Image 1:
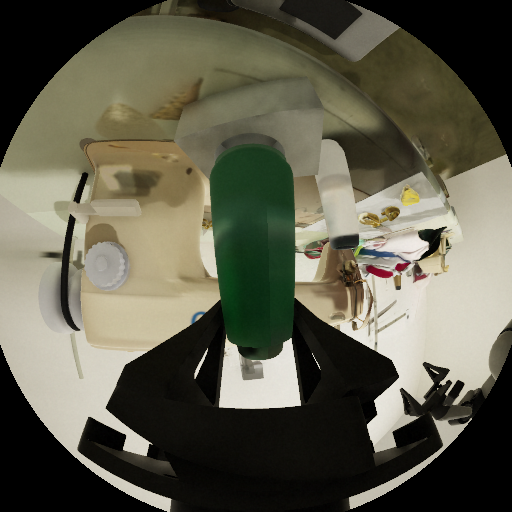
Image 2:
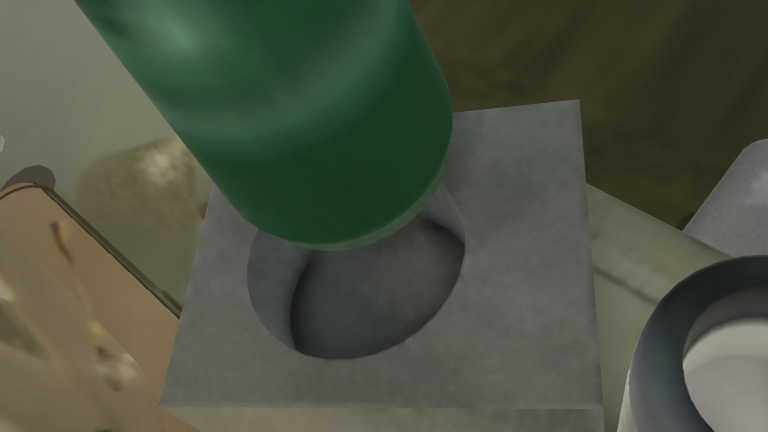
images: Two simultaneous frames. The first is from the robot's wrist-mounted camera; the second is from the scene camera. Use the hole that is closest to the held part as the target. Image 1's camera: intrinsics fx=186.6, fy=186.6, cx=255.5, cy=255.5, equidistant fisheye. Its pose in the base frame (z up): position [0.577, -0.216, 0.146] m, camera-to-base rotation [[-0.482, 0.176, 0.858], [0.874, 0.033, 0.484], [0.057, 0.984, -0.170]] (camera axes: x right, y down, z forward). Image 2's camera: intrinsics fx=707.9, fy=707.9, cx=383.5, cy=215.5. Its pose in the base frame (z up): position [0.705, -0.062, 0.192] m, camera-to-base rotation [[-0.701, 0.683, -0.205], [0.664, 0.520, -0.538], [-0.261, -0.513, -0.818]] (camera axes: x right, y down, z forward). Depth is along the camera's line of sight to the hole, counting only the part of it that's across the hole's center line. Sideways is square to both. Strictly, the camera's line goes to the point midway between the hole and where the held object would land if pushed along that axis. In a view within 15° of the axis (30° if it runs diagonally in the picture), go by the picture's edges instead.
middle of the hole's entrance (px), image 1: x=249, y=158
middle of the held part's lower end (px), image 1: x=250, y=166
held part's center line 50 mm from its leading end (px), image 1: x=254, y=237
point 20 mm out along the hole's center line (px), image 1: x=250, y=178
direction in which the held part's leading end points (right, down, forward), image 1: [-0.05, -0.99, 0.11]
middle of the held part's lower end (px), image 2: x=347, y=156
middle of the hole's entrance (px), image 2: x=352, y=250
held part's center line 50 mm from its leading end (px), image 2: x=255, y=5
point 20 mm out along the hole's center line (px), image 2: x=325, y=208
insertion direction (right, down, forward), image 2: [0.26, 0.51, 0.82]
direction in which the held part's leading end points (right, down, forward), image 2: [0.28, 0.46, 0.84]
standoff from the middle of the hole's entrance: 20 mm
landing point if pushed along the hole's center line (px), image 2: x=371, y=201
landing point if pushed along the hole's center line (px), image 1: x=249, y=145
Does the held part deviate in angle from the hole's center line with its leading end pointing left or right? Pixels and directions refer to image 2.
right
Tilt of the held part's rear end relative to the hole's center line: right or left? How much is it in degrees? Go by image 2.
left, 2.7°
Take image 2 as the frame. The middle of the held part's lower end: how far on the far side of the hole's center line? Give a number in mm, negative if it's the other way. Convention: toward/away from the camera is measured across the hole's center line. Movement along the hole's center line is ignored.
10
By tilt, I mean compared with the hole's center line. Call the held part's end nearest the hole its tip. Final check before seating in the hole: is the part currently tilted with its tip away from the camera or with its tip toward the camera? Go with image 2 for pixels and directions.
It is tilted with its tip 2.4° away from the camera.
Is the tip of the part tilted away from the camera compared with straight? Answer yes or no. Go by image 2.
yes
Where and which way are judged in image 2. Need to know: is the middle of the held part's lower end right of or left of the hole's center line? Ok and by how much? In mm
right, 10 mm
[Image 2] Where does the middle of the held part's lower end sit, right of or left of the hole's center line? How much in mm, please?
right, 10 mm
